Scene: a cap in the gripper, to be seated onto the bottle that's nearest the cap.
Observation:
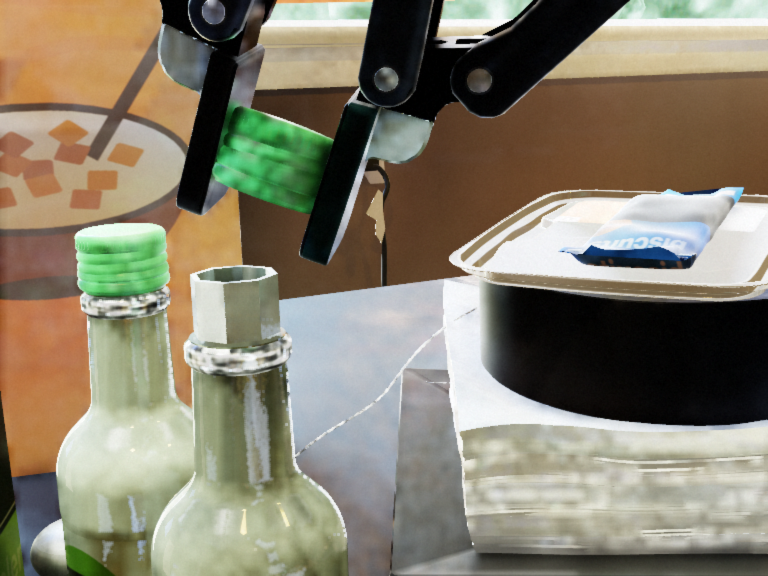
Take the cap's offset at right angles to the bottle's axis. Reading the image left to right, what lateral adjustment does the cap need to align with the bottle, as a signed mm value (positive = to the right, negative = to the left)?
-7.9 mm
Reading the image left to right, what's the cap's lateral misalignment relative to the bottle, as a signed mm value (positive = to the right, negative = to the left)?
+7.9 mm
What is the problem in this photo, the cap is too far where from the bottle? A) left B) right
B
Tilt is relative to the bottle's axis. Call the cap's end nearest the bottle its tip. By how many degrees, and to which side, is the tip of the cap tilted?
22° to the left
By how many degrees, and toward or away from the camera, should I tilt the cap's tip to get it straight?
3 degrees, away from the camera.
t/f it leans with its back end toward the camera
false
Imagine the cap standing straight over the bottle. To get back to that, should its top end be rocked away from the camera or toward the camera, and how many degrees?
Toward the camera, 3 degrees.
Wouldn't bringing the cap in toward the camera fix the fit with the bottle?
No
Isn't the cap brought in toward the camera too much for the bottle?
Yes
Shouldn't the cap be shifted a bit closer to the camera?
No
